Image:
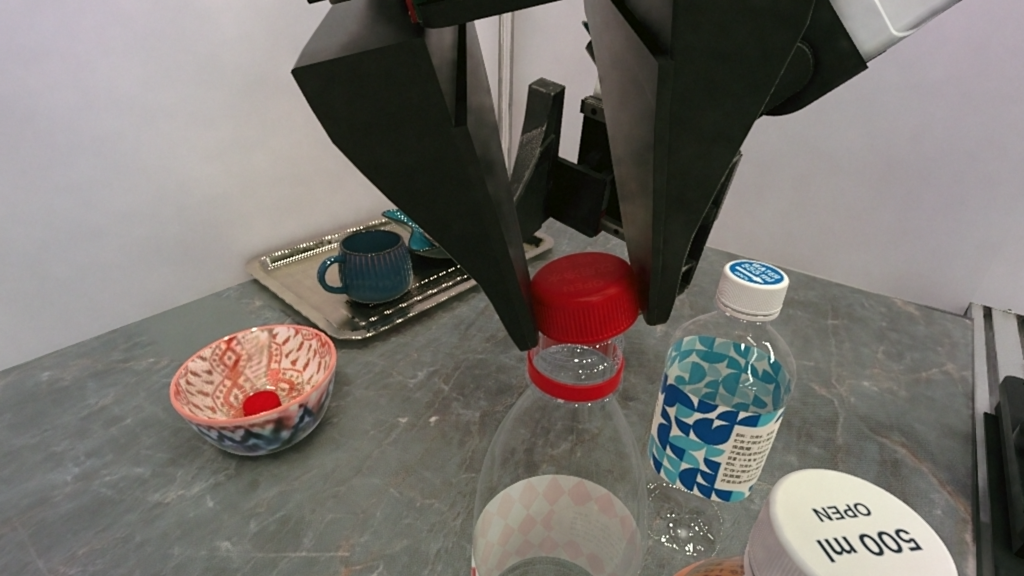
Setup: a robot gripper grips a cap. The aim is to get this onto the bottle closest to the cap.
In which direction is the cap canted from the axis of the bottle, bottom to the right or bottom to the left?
Right
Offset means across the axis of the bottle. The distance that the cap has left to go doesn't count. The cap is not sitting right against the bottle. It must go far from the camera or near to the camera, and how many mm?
Far from the camera, by 1.2 mm.
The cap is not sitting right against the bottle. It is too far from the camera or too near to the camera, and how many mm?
Too near to the camera, by 1.2 mm.
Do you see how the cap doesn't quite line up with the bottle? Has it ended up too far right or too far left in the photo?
It's ended up too far right.
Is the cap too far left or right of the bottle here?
right
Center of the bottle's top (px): (578, 322)
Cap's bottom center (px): (586, 312)
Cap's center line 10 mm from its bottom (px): (581, 281)
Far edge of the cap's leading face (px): (588, 286)
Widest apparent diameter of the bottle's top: 86 px
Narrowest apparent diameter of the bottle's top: 47 px
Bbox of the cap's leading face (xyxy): [535, 286, 639, 344]
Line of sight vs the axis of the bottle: 57°
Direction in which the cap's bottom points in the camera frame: [0.20, 0.85, 0.48]
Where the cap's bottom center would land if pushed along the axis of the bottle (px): (584, 325)
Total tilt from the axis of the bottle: 13°
